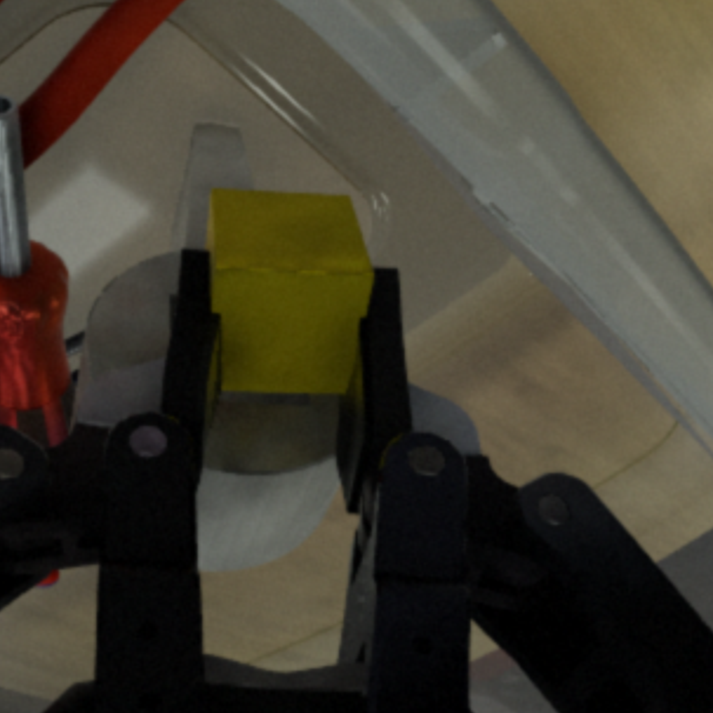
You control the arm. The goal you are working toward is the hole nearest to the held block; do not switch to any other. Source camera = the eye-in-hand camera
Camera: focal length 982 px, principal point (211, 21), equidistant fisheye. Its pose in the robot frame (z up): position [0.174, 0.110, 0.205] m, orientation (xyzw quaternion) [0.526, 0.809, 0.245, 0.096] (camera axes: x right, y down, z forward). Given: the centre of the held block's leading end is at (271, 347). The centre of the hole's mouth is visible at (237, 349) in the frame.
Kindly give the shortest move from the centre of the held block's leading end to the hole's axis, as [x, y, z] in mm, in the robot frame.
[0.6, -2.1, -10.5]
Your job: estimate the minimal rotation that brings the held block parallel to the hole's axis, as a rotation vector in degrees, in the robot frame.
[-3, 10, -4]
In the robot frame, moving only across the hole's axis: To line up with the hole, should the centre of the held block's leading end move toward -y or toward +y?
-y
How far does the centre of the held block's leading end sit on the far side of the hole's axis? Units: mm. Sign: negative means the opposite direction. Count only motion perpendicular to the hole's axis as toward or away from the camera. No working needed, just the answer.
-9
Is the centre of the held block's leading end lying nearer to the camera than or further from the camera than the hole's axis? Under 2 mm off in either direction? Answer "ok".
nearer
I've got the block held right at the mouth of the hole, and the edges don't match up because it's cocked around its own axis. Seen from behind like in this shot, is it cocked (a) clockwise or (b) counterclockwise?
a
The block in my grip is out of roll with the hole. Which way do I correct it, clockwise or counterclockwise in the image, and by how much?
Counterclockwise, by 2°.
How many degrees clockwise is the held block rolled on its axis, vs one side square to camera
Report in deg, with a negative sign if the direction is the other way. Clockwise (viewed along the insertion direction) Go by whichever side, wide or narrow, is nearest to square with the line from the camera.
-10
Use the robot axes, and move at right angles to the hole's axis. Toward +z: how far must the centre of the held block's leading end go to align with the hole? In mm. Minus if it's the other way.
-11
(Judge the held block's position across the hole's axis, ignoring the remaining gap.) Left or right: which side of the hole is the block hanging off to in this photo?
right
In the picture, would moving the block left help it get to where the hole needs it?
Yes
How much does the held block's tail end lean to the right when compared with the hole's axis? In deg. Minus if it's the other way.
-8
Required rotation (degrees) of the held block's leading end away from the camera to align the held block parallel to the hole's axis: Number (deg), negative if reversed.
8
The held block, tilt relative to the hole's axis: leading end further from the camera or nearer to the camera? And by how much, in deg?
nearer, 8°
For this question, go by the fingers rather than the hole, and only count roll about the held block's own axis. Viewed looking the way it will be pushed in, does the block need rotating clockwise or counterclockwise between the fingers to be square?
clockwise
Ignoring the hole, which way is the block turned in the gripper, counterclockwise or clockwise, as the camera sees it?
It's turned counterclockwise in the gripper.
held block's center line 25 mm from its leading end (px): (288, 229)
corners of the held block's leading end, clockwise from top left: (199, 302), (330, 307), (350, 395), (202, 390)
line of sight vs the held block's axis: 52°
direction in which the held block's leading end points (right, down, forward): [-0.09, 0.94, 0.33]
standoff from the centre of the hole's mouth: 13 mm
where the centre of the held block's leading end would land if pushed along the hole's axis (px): (255, 391)
